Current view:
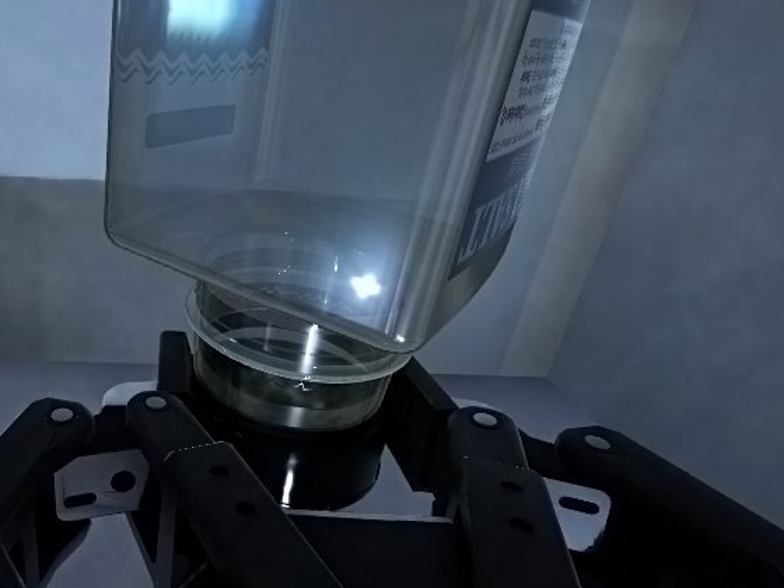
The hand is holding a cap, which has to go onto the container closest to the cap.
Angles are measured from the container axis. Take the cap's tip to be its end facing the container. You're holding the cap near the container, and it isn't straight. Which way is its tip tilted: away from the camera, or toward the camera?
away
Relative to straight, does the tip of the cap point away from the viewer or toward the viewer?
away
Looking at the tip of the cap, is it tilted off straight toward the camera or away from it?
Away
